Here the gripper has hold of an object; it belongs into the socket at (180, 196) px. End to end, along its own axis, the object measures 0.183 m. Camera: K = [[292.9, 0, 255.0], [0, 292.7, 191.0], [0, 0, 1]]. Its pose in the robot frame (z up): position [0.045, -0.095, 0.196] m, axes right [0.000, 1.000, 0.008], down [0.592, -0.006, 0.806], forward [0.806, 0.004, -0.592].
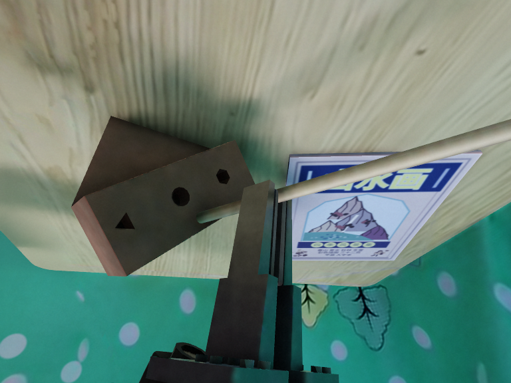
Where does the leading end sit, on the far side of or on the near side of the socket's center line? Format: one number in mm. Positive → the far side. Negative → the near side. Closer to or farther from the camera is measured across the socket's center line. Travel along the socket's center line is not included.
5

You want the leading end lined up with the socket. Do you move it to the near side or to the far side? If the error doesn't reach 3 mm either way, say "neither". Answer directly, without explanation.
near side

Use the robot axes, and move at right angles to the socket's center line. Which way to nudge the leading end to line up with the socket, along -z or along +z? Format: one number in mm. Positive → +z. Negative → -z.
-8

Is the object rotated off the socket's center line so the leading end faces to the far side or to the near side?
near side

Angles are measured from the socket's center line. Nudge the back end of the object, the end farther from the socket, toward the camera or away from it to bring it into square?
Toward the camera

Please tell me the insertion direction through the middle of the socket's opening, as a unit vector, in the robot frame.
[0.71, -0.65, -0.27]

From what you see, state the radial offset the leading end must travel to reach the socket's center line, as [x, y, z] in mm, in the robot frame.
[-10.5, -7.9, -8.5]
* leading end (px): (199, 218)
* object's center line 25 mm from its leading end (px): (232, 208)
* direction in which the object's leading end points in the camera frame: [-0.79, 0.25, 0.56]
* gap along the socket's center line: 4 mm
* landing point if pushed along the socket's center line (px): (196, 219)
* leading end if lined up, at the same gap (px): (184, 195)
